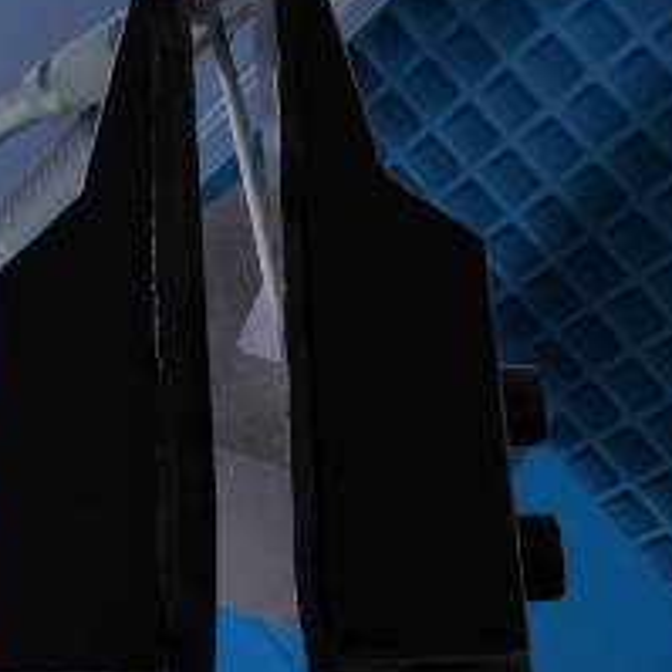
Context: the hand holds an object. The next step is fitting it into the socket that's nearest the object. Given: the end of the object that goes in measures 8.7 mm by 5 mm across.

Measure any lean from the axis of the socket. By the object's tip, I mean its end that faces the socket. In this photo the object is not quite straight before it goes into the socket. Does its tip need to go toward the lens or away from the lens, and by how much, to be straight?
Away from the lens, 12°

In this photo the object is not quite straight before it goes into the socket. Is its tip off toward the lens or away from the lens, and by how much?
Toward the lens, 12°

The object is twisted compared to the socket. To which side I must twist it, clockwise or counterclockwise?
Clockwise

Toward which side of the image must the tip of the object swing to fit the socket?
Left

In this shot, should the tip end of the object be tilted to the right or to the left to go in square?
It should be tilted to the left.

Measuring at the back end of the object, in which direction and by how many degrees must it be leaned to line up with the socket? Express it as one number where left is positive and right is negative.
-2°
